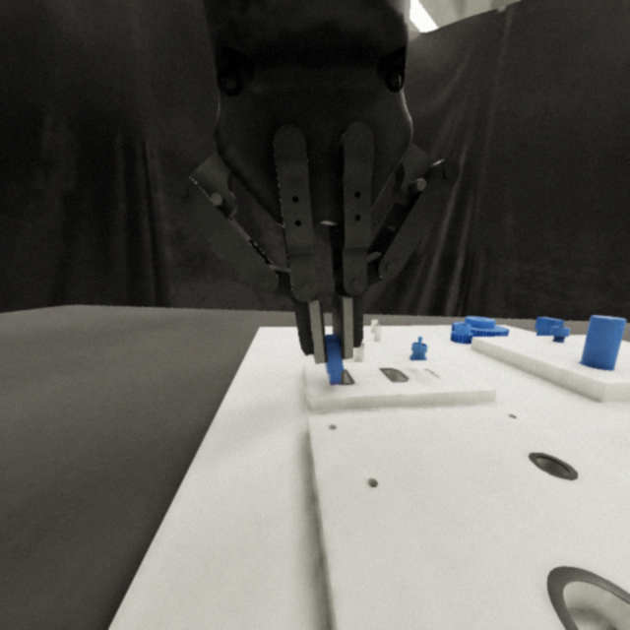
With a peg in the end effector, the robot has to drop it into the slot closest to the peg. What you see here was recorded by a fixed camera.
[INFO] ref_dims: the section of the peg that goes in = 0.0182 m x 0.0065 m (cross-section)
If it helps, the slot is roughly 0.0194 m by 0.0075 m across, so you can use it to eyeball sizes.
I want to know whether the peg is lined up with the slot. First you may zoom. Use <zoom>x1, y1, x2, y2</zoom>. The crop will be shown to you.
<zoom>290, 330, 390, 430</zoom>
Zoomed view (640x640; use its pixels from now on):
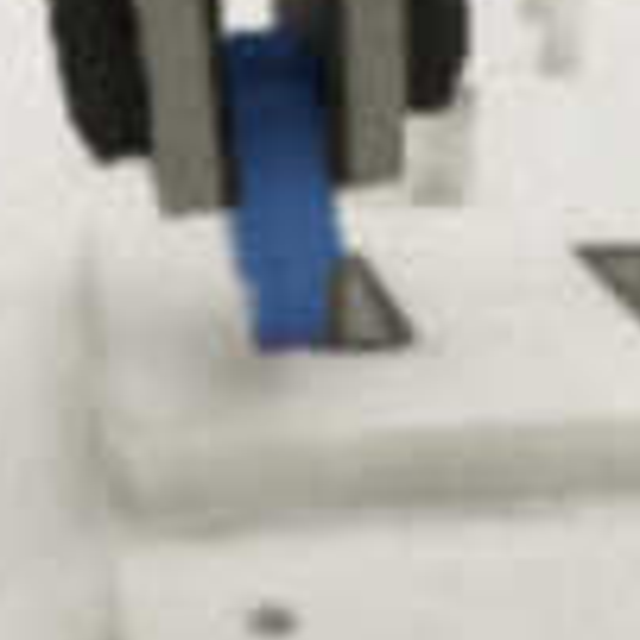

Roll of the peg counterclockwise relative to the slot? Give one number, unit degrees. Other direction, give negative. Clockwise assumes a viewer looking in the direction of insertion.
+1

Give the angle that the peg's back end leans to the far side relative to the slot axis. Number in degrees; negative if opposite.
-15

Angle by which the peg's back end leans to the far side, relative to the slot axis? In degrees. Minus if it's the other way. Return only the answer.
-15

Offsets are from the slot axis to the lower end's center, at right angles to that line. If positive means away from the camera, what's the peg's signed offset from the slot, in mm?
-10.4 mm

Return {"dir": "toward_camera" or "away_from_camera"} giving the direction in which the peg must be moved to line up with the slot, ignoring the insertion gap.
{"dir": "away_from_camera"}
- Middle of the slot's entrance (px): (335, 297)
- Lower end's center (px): (271, 289)
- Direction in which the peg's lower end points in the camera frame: [0.08, 0.91, 0.41]
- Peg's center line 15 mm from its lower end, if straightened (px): (276, 143)
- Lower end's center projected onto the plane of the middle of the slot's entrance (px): (269, 338)
